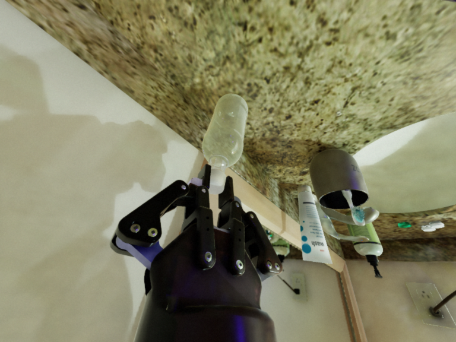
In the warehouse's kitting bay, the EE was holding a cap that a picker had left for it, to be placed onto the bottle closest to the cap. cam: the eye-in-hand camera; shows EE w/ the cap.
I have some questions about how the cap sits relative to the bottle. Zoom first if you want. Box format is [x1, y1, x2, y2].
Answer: [180, 120, 280, 220]
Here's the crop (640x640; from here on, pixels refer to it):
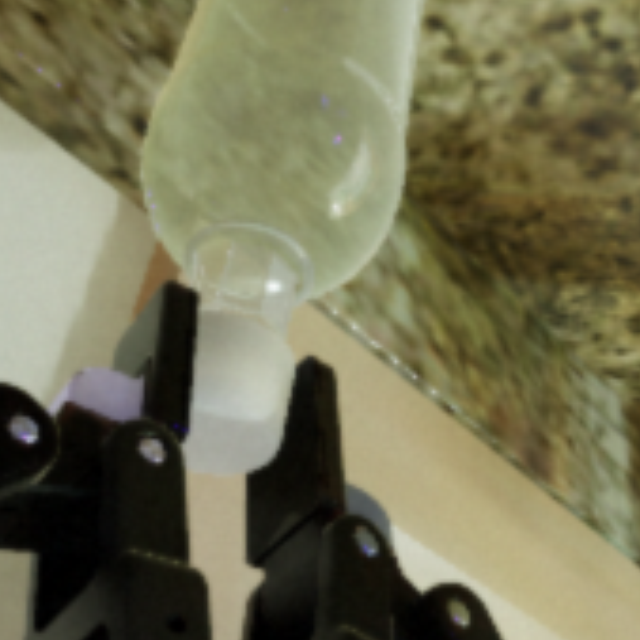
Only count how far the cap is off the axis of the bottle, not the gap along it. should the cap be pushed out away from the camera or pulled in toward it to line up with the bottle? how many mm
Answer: pushed out away from the camera, 3.3 mm
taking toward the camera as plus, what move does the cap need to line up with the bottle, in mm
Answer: -3.3 mm
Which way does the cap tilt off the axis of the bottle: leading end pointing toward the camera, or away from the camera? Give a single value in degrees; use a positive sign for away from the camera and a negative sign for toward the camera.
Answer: 1
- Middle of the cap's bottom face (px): (224, 356)
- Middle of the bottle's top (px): (231, 336)
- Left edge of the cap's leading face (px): (152, 340)
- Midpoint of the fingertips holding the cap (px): (227, 352)
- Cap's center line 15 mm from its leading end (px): (209, 421)
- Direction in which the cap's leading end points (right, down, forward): [0.13, -0.77, 0.62]
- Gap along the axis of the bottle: 7.6 mm
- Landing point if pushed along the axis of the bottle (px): (231, 326)
